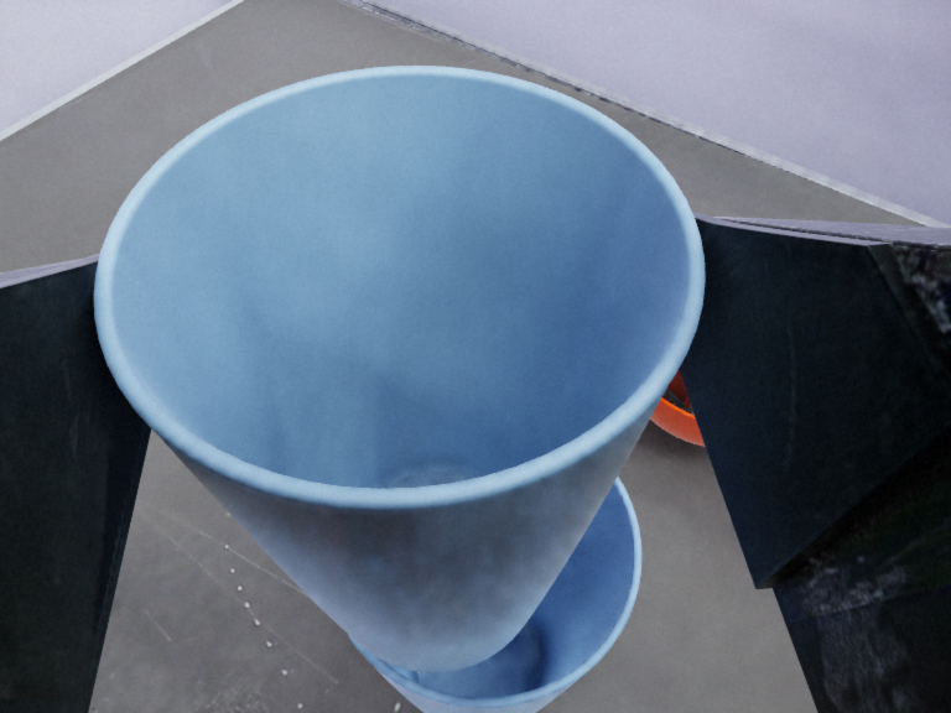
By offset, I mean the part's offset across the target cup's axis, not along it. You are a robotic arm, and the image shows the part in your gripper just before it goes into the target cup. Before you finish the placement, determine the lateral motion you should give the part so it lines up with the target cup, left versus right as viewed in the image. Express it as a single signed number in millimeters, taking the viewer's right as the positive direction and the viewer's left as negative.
+12.5 mm
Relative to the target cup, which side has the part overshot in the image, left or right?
Left
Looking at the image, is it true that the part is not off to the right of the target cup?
Yes
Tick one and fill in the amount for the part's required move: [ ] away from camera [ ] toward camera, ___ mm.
Away from camera, 8.0 mm
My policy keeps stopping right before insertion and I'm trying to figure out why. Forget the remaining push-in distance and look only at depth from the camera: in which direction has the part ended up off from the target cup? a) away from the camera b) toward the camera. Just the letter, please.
b
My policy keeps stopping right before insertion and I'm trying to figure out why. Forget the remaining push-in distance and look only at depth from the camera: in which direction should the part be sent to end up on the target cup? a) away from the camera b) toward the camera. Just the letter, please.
a
